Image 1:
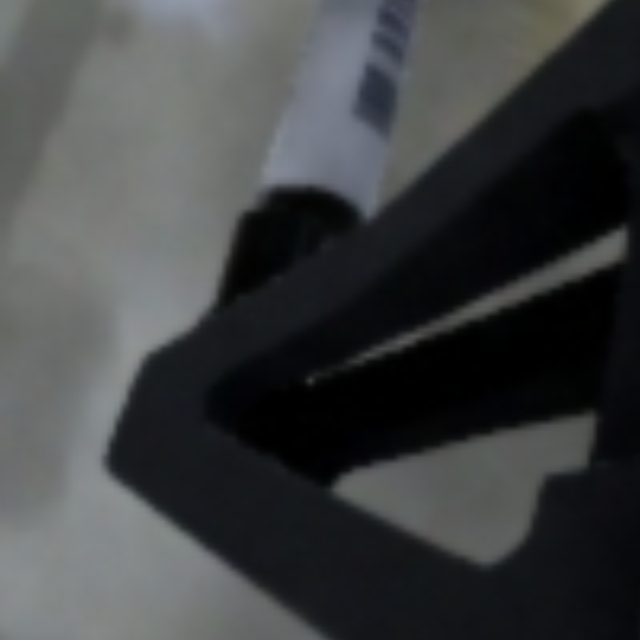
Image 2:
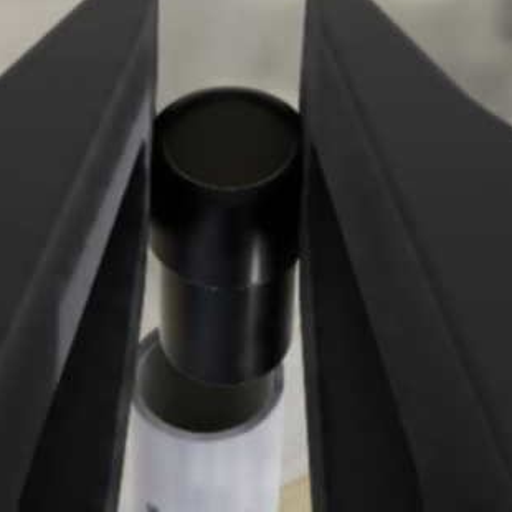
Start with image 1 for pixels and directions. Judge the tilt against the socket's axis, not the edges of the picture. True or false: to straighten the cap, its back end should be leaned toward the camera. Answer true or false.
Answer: false
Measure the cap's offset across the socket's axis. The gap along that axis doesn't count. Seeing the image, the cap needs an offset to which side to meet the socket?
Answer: The right
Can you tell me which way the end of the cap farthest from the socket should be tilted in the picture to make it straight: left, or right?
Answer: Left
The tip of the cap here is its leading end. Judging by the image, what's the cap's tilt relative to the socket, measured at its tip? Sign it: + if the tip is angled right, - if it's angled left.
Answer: -2°
